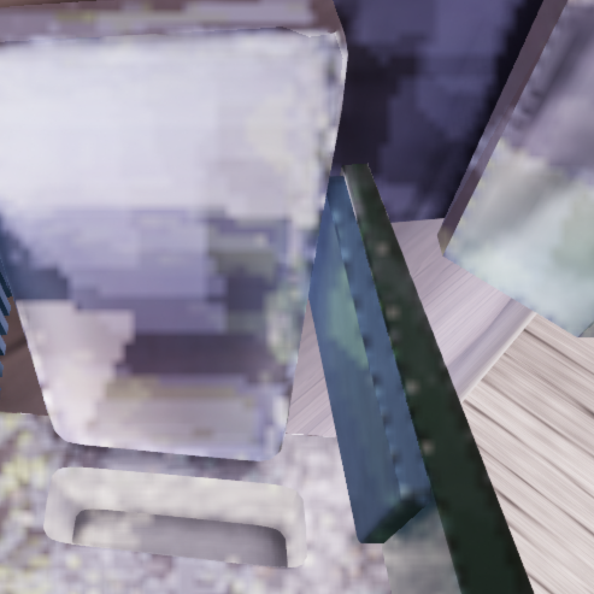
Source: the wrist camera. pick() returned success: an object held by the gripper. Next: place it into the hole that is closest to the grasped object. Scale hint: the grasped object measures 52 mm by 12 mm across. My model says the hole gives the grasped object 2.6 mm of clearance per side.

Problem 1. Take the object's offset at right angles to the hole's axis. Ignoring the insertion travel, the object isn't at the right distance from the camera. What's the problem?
It's too far from the camera.

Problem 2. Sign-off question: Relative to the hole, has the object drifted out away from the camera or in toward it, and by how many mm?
Out away from the camera, 17.4 mm

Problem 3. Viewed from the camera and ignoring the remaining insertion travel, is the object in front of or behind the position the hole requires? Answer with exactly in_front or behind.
behind

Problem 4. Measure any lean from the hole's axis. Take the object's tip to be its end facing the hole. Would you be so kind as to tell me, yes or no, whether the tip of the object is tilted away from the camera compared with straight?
No

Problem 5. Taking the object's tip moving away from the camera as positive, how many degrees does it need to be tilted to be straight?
8.4°
